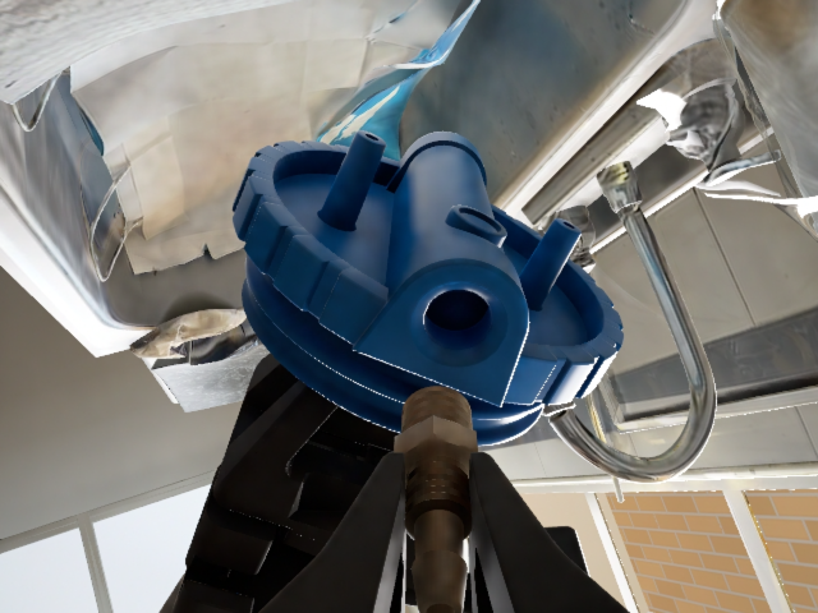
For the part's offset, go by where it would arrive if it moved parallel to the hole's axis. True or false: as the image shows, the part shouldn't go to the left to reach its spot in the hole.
True

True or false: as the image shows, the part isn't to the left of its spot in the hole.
False

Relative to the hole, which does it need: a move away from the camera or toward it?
toward

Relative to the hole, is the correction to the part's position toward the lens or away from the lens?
Toward the lens

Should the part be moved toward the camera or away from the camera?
toward the camera

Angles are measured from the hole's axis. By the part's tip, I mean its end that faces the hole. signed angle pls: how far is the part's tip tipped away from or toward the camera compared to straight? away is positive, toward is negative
-2°

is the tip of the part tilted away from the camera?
no

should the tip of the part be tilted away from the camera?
yes
